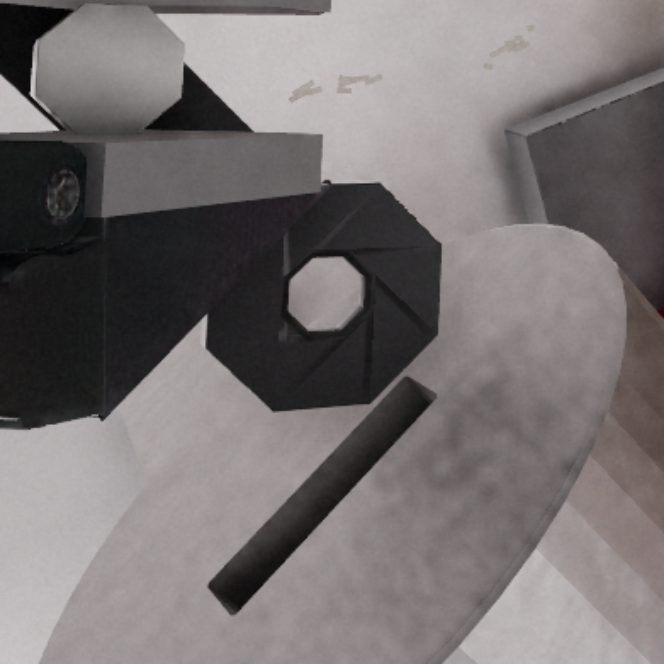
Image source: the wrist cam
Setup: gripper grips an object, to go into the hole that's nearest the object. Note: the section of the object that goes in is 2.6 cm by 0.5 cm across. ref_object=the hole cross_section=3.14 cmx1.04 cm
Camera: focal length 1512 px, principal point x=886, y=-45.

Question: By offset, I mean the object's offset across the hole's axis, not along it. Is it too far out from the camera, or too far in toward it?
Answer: Too far in toward the camera, 1.0 mm.
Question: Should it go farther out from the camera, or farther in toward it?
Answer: Farther out from the camera, 1.0 mm.
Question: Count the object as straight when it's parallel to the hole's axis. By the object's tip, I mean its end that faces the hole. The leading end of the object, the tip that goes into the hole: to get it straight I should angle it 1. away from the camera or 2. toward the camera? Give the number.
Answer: 1
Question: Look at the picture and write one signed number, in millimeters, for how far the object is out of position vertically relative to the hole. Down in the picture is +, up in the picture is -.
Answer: -15.3 mm
